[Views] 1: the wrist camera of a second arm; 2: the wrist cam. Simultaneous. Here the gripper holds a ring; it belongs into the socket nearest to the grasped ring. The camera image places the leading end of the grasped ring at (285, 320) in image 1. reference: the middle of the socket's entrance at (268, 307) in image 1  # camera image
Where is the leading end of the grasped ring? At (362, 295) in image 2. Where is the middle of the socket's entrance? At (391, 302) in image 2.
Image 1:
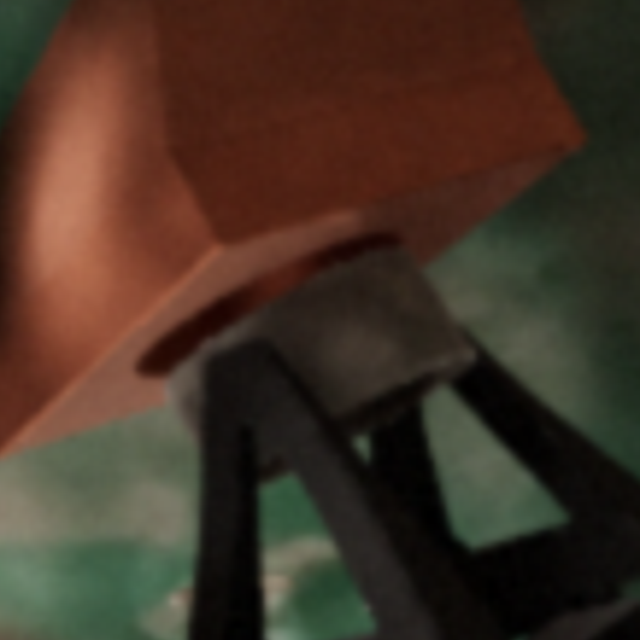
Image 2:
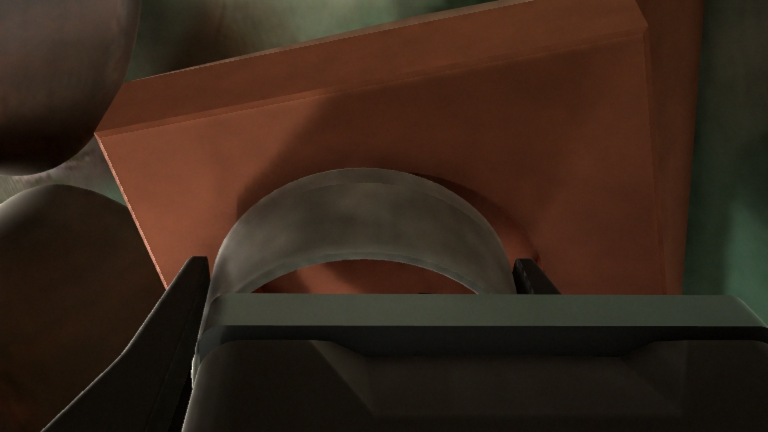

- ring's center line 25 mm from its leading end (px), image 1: (348, 423)
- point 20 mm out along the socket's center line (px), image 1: (312, 389)
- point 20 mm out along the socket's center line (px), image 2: (389, 372)
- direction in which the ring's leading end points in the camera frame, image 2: [-0.02, -0.54, 0.84]
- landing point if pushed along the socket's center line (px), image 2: (364, 276)
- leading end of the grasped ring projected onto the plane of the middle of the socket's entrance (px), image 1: (272, 296)
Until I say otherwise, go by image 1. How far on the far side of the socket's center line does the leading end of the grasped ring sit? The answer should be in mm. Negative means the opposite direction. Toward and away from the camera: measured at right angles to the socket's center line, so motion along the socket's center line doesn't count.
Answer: -8.2
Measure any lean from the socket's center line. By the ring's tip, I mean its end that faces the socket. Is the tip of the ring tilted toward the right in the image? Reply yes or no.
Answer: no
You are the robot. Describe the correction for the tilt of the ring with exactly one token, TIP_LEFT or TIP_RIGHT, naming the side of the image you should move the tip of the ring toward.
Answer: TIP_RIGHT
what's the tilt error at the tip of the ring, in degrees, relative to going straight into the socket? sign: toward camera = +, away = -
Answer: +1.6°
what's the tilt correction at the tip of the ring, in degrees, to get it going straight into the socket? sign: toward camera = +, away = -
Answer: -1.6°
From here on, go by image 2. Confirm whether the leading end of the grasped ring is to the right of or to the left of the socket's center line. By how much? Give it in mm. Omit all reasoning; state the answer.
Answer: left, 5.8 mm
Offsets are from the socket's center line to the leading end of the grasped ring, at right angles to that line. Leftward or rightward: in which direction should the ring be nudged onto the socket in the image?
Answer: Rightward
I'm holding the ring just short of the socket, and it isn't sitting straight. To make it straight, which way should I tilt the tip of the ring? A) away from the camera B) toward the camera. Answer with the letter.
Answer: B
